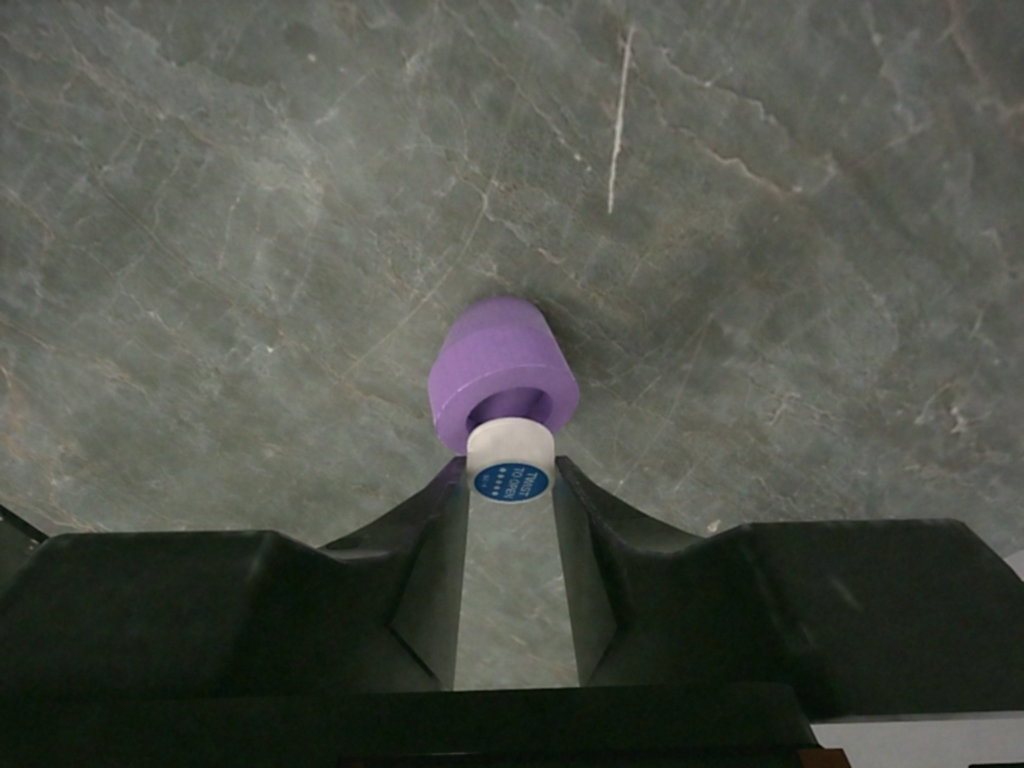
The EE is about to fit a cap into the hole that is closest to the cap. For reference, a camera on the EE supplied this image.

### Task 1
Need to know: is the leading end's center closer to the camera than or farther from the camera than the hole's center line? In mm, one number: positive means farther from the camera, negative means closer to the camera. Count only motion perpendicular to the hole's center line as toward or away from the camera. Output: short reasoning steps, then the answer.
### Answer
Leading end at (510, 444), hole at (510, 416)
Gap along the axis ≈ 8.7 mm
Pushed straight in, it lands at (504, 425)
Its miss has a component of 5.9 px farther from the camera
Scale that way ≈ 1.49 px/mm
Offset = 5.9 / 1.49 = 4.0 mm
Final answer: 4.0
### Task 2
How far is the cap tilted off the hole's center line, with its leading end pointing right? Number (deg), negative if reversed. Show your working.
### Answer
Leading end at (510, 444)
10 mm back along its center line: (511, 468)
If it were straight, that would be at (518, 468)
The difference has a component of 6.9 px left
At about 2.93 px/mm, that's 6.9 / 2.93 = 2.4 mm
Its back end leans asin(2.4 / 10) = 14° that way, so its leading end points right
Final answer: 14
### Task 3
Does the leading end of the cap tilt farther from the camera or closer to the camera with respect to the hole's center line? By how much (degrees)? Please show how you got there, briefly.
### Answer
Leading end at (510, 444)
10 mm back along its center line: (511, 468)
If it were straight, that would be at (518, 468)
The difference has a component of 1.6 px closer to the camera
At about 1.33 px/mm, that's 1.6 / 1.33 = 1.2 mm
Its back end leans asin(1.2 / 10) = 7° that way, so its leading end points farther from the camera
Final answer: 7 degrees farther
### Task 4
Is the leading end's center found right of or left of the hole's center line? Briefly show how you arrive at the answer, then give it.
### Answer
Leading end at (510, 444), hole at (510, 416)
Gap along the axis ≈ 8.7 mm
Pushed straight in, it lands at (504, 425)
Its miss has a component of 7.9 px left
Scale that way ≈ 2.72 px/mm
Offset = 7.9 / 2.72 = 2.9 mm
Final answer: Left
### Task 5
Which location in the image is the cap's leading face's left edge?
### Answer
(469, 450)
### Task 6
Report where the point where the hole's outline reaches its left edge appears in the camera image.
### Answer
(466, 431)
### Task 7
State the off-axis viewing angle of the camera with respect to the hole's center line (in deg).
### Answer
56
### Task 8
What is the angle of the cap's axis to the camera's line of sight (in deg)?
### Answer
55
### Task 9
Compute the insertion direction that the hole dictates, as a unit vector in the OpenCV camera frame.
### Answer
[-0.27, -0.74, 0.61]
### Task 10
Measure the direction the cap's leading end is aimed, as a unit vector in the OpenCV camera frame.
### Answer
[-0.02, -0.72, 0.69]
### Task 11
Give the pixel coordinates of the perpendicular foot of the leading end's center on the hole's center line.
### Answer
(516, 436)
